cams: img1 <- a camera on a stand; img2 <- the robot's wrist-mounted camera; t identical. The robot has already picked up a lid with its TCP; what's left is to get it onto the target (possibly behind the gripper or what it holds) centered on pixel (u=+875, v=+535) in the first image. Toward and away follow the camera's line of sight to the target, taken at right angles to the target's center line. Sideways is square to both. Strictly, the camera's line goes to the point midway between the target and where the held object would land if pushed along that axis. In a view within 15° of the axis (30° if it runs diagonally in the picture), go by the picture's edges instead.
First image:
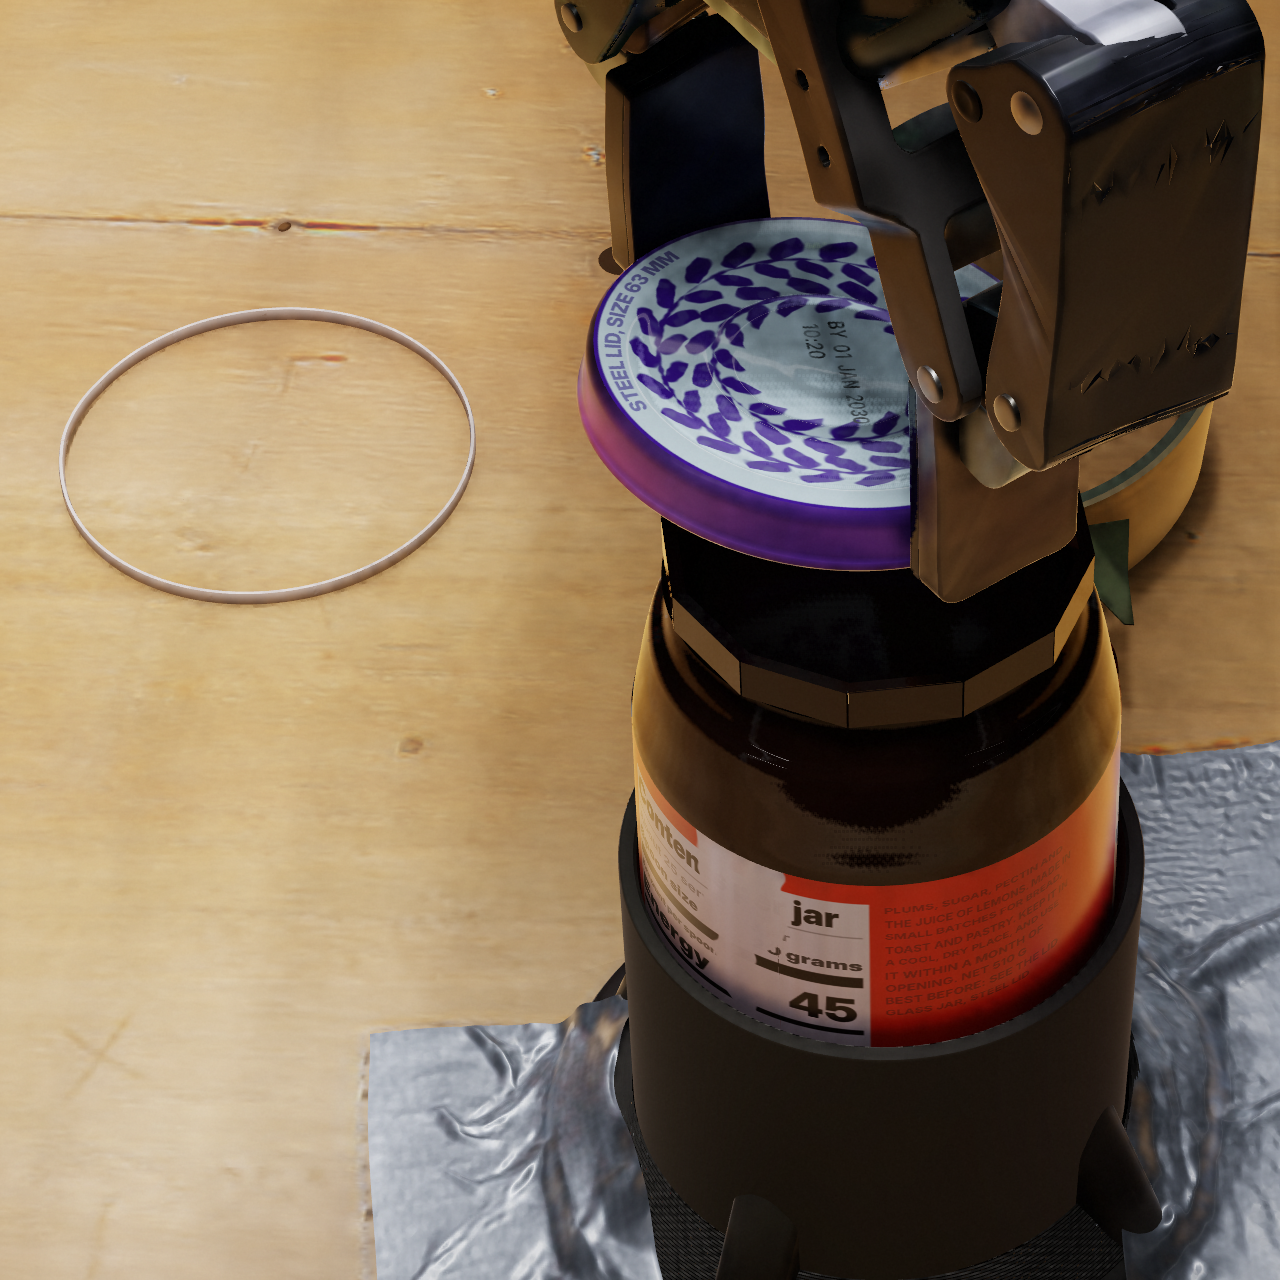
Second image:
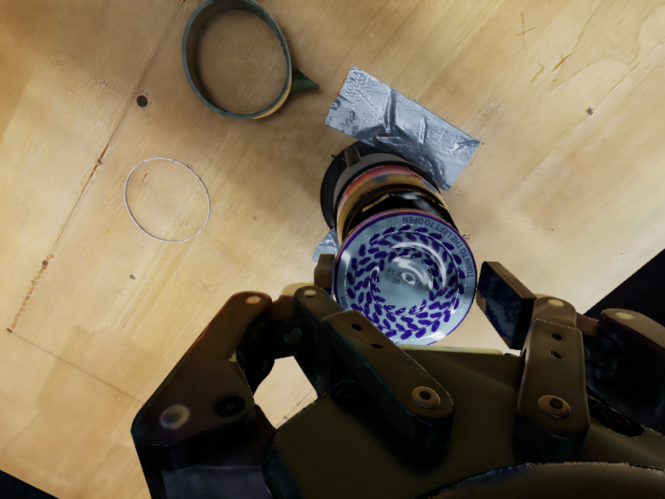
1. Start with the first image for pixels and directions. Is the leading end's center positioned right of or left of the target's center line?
Left
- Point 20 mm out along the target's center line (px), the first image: (875, 430)
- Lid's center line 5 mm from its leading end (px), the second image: (403, 281)
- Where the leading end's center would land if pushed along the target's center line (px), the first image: (824, 536)
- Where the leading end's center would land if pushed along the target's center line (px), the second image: (395, 260)

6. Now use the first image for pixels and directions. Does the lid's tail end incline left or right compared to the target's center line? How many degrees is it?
Right, 8.1 degrees
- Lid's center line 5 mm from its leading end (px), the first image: (826, 382)
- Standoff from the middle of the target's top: 23.6 mm
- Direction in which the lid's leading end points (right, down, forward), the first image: [-0.10, 0.75, 0.66]
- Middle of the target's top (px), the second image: (403, 249)
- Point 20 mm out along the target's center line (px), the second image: (410, 264)
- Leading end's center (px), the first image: (821, 412)
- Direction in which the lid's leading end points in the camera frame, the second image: [0.02, -0.18, 0.98]

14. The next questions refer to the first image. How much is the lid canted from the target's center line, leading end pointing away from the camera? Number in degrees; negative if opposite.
-5.0

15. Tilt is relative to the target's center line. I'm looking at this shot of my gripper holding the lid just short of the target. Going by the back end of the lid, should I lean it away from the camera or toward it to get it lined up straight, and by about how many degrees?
Toward the camera, 5.0°
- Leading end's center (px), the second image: (402, 278)

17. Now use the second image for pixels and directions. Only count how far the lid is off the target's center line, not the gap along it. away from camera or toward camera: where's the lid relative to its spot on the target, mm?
away from camera, 3.7 mm
